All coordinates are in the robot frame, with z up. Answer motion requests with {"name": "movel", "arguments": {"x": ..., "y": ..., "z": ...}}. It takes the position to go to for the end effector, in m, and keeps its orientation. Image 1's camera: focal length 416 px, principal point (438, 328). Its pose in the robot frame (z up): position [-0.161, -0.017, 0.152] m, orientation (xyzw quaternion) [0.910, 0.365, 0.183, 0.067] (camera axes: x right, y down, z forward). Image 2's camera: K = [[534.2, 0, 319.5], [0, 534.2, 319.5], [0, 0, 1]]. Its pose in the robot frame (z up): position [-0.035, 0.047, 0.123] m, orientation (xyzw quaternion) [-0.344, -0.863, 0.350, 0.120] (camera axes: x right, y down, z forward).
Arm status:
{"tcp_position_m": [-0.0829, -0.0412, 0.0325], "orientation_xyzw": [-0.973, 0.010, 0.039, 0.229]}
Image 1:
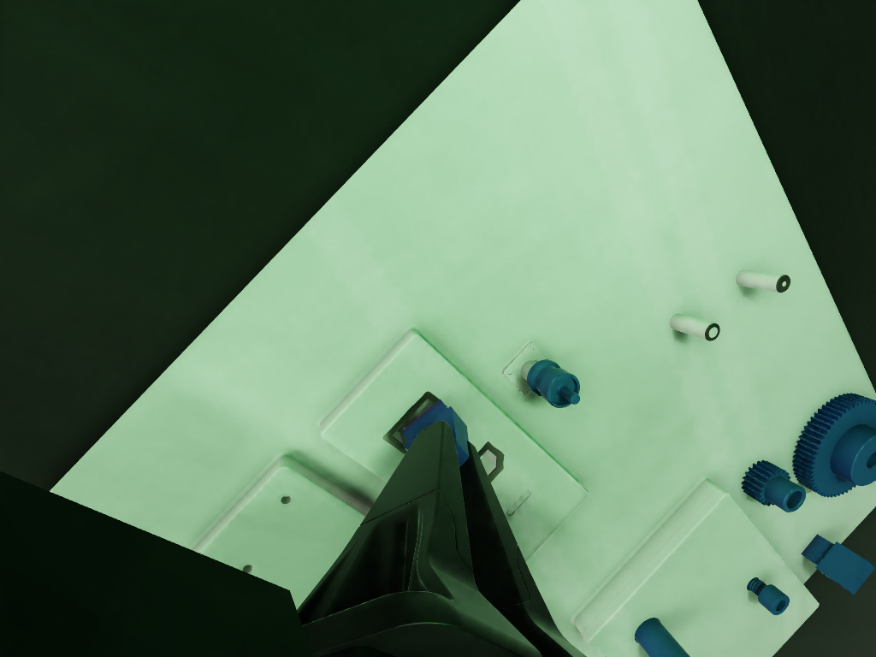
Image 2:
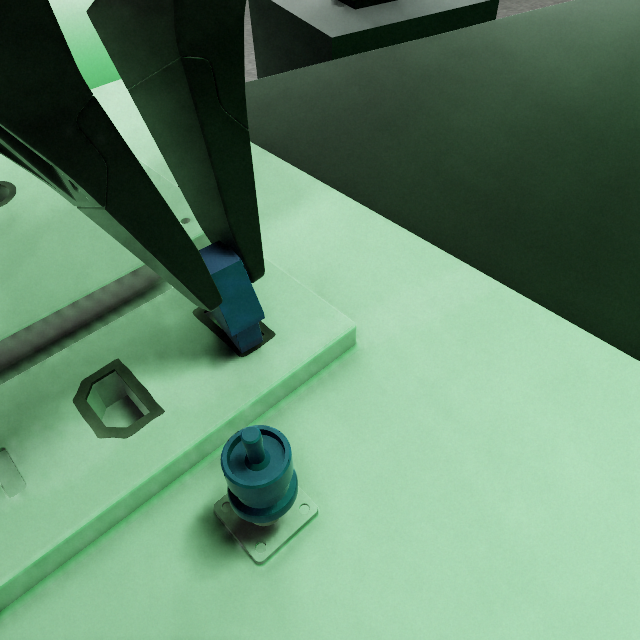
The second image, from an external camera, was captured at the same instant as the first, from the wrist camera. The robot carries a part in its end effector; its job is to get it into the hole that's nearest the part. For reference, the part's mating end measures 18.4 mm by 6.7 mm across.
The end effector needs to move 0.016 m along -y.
{"name": "movel", "arguments": {"x": -0.0829, "y": -0.0572, "z": 0.0325}}
